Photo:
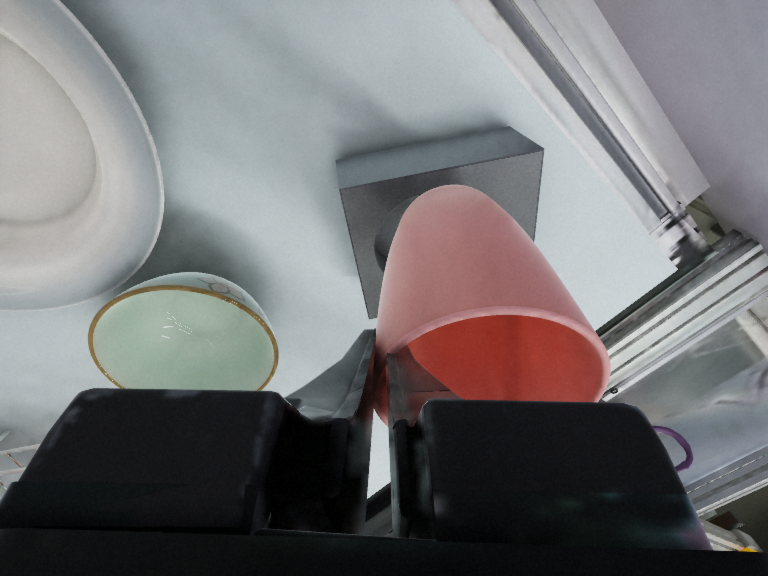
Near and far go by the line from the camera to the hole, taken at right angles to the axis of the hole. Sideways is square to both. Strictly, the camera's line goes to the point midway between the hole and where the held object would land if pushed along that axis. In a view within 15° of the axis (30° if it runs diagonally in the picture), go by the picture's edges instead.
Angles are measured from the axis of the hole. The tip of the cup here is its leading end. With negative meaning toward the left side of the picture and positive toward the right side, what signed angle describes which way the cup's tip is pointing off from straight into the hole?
+9.1°

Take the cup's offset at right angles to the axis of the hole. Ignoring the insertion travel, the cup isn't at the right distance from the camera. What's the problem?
It's too close to the camera.

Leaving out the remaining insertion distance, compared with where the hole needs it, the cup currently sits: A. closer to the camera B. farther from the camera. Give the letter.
A

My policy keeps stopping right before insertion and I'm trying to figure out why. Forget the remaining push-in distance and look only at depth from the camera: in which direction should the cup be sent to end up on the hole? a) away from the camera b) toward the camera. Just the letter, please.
a

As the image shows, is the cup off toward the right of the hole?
Yes
